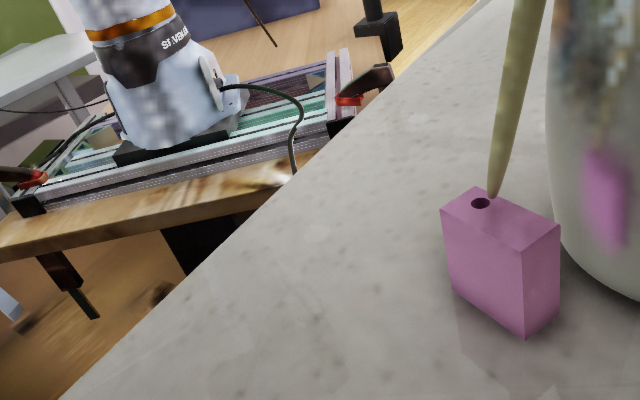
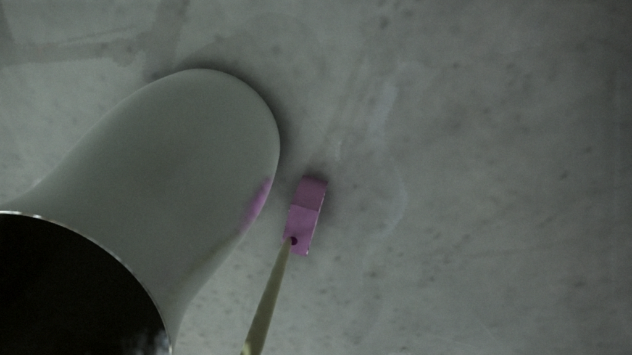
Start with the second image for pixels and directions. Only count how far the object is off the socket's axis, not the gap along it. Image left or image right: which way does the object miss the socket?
Image left
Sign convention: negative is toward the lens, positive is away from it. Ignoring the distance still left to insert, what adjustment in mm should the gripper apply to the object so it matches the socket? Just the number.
2
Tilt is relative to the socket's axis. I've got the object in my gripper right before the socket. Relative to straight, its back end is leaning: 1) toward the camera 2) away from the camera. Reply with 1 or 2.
1
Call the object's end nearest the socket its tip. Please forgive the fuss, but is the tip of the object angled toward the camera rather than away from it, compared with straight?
No
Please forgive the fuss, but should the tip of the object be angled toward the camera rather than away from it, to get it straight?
Yes
